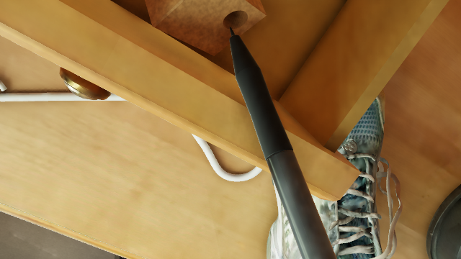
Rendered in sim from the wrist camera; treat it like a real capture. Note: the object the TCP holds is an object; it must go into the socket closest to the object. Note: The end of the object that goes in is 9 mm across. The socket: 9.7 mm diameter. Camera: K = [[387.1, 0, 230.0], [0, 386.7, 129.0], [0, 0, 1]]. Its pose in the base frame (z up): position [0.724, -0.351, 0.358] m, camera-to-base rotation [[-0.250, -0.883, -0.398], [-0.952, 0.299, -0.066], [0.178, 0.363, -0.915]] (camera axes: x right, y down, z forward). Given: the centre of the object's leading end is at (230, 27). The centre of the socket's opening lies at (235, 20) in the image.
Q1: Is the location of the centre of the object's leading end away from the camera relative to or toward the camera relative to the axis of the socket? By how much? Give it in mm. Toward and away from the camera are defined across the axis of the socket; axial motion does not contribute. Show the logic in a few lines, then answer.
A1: Leading end at (230, 27), socket at (235, 20)
Gap along the axis ≈ 3.8 mm
Pushed straight in, it lands at (227, 19)
Its miss has a component of 4.0 px toward the camera
Scale that way ≈ 1.75 px/mm
Offset = 4.0 / 1.75 = 2.3 mm
Answer: toward, 2.3 mm
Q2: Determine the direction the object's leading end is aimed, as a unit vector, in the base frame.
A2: [0.69, 0.01, -0.72]
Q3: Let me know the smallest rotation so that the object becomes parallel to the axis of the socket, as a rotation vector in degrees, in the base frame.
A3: [0, 0, 0]
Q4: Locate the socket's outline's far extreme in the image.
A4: (238, 27)
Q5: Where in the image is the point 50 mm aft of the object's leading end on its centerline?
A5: (280, 152)
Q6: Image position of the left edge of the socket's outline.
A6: (223, 25)
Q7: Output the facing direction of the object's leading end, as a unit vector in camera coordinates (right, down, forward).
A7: [-0.31, -0.87, 0.38]
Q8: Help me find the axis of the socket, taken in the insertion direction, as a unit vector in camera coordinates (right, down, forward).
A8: [-0.30, -0.87, 0.39]
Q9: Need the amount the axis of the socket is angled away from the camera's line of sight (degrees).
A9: 52 degrees
